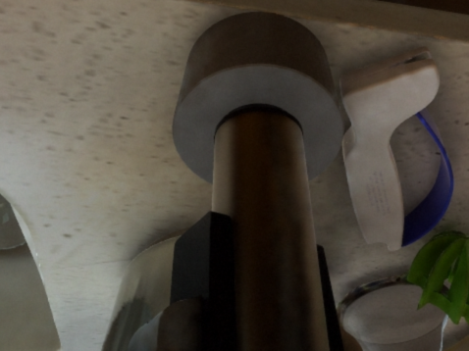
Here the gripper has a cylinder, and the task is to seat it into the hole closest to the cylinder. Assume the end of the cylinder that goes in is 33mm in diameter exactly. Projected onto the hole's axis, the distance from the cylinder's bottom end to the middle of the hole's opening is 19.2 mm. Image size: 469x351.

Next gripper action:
Tilt the cylinder's back end 11.1° toward the camera, pivoting on its leading end. Move the cylinder 17.6 mm away from the camera. Then push it straight in.
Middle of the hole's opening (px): (258, 137)
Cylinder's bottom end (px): (258, 136)
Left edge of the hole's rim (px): (215, 138)
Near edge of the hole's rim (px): (258, 103)
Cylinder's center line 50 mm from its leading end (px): (264, 271)
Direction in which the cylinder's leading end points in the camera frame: [-0.04, -0.76, 0.65]
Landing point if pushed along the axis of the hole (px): (258, 104)
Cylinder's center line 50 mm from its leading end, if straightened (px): (259, 254)
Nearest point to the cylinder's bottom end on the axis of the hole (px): (258, 170)
